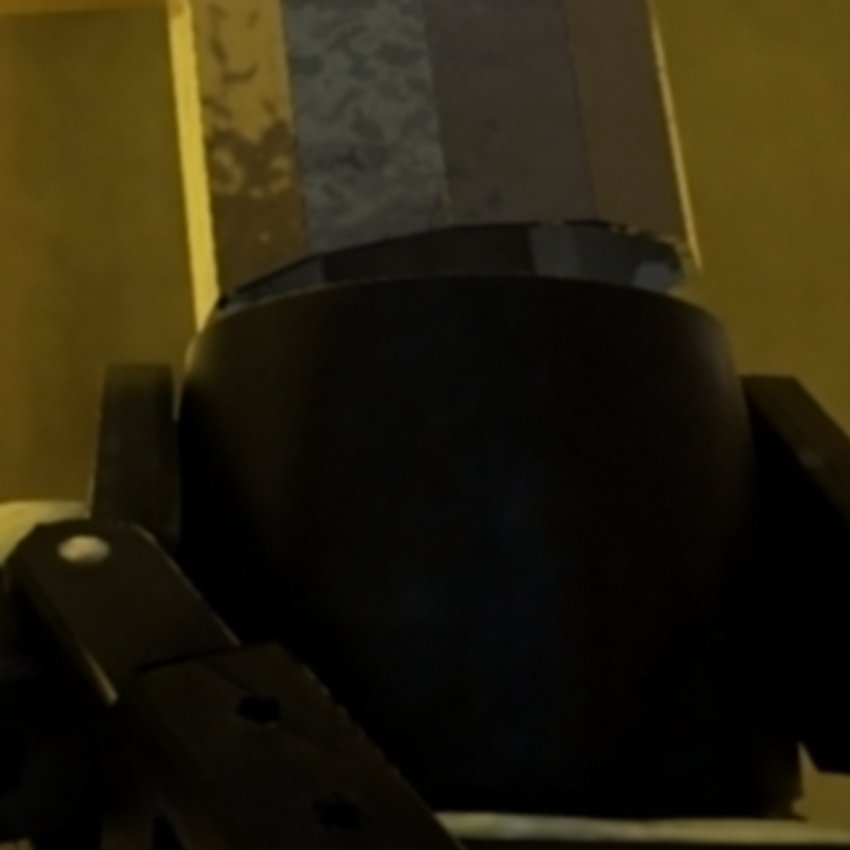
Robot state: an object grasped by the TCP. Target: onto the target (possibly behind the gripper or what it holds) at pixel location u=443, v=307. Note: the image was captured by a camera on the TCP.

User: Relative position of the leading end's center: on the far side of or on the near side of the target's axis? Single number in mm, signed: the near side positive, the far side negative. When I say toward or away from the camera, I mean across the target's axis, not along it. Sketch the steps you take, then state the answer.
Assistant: Leading end at (449, 346), target at (443, 307)
Gap along the axis ≈ 5.8 mm
Pushed straight on, it lands at (441, 290)
Its miss has a component of 17.5 px to the near side
Scale that way ≈ 2.81 px/mm
Offset = 17.5 / 2.81 = 6.2 mm
=> 6.2

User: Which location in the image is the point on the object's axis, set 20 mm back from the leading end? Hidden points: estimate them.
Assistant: (455, 551)

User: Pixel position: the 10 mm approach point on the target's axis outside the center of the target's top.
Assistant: (456, 402)

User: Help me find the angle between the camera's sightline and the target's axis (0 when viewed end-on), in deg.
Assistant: 74

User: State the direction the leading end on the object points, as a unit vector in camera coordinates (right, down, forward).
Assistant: [0.02, -0.97, 0.23]

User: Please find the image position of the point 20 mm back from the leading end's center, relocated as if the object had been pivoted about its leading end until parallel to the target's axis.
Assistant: (476, 549)
